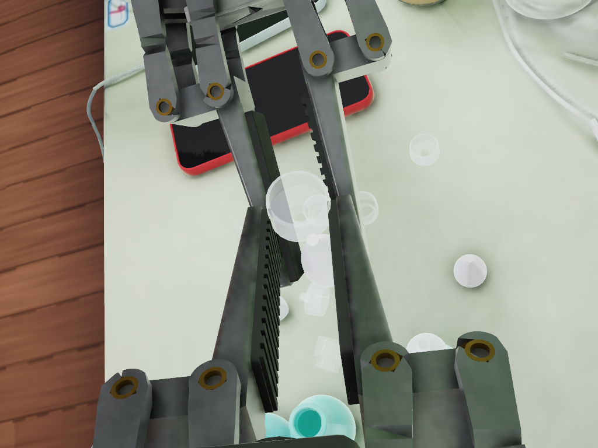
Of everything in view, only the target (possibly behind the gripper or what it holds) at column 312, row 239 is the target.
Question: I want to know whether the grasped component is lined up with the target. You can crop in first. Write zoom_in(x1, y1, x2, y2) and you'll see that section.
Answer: zoom_in(260, 160, 360, 260)
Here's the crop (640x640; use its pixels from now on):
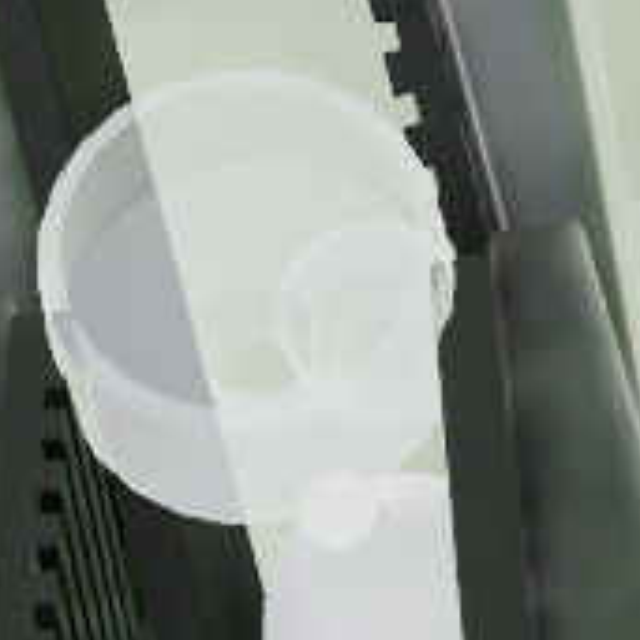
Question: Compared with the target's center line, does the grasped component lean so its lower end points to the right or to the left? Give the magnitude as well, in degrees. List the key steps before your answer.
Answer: Lower end at (268, 387)
10 mm back along its center line: (251, 306)
If it were straight, that would be at (214, 308)
The difference has a component of 36.0 px to the right
At about 19.94 px/mm, that's 36.0 / 19.94 = 1.8 mm
Its upper end leans asin(1.8 / 10) = 10° that way, so its lower end points to the left
So: 10° left
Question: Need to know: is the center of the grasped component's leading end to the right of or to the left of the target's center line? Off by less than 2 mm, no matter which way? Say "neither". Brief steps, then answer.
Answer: Lower end at (268, 387), target at (337, 510)
Gap along the axis ≈ 17.4 mm
Pushed straight on, it lands at (349, 510)
Its miss has a component of 12.0 px to the right
Scale that way ≈ 17.69 px/mm
Offset = 12.0 / 17.69 = 0.7 mm
So: neither
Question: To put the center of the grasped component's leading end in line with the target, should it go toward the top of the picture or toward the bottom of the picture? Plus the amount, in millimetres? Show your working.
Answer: Lower end at (268, 387), target at (337, 510)
Gap along the axis ≈ 17.4 mm
Pushed straight on, it lands at (349, 510)
Its miss has a component of 2.0 px toward the bottom of the picture
Scale that way ≈ 16.71 px/mm
Offset = 2.0 / 16.71 = 0.1 mm
So: 0.1 mm up
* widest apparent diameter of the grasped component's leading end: 106 px
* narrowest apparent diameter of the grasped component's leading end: 95 px
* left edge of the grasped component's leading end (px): (215, 389)
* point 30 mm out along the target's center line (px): (186, 285)
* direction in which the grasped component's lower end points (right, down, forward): [0.08, 0.39, 0.91]
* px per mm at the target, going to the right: 17.7
